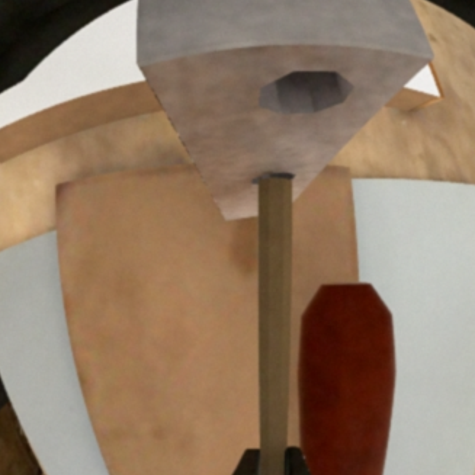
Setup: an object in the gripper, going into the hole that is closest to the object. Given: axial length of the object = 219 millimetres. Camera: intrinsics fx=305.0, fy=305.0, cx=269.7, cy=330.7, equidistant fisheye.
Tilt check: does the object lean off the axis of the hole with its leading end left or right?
Right
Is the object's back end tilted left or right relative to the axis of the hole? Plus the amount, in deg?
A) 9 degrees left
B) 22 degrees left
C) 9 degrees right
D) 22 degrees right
A
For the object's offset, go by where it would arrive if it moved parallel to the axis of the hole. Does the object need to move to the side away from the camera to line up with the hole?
Yes
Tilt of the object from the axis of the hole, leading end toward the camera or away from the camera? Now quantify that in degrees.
Toward, 1 degree
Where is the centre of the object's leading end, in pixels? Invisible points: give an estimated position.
(274, 181)
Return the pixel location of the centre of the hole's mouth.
(273, 178)
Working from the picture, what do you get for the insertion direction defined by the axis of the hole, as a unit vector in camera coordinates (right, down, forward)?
[-0.15, -0.96, -0.25]
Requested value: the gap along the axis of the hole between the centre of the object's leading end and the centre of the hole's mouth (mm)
2 mm
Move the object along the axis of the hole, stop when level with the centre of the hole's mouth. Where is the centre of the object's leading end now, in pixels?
(273, 172)
